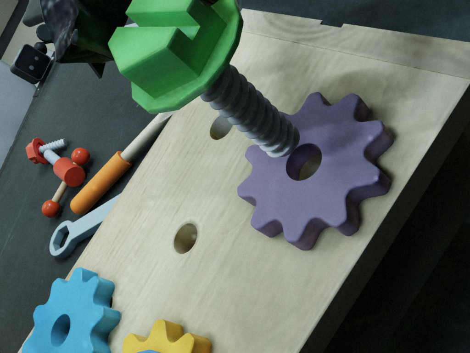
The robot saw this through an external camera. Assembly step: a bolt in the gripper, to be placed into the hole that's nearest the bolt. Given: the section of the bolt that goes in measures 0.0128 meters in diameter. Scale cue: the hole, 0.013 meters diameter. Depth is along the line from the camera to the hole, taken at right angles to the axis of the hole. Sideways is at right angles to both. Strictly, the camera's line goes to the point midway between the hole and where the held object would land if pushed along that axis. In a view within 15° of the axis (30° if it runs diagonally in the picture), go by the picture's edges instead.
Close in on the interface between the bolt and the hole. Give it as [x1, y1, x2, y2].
[150, 40, 350, 240]
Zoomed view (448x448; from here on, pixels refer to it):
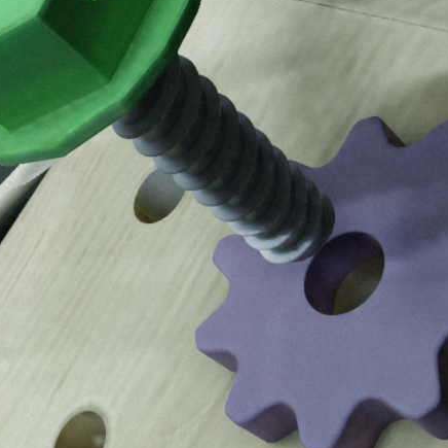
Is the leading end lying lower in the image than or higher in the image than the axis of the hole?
Higher
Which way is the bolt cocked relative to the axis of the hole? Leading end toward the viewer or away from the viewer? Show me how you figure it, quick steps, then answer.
If it were straight, the bolt would be seen about 46° from end-on
It's seen about 44° from end-on
Its rear end leans 46 - 44 = 2° toward the viewer, so its leading end points away from the viewer
Answer: Away
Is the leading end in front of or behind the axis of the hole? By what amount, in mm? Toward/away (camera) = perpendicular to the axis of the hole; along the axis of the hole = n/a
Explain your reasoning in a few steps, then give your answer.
Leading end at (301, 227), hole at (342, 272)
Gap along the axis ≈ 10.9 mm
Pushed straight in, it lands at (342, 262)
Its miss has a component of 7.3 px away from the viewer
Scale that way ≈ 5.1 px/mm
Offset = 7.3 / 5.1 = 1.4 mm
Answer: 1.4 mm behind
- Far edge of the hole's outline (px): (317, 250)
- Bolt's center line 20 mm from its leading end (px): (220, 152)
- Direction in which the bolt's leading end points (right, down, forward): [0.58, 0.41, 0.70]
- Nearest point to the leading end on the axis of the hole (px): (302, 237)
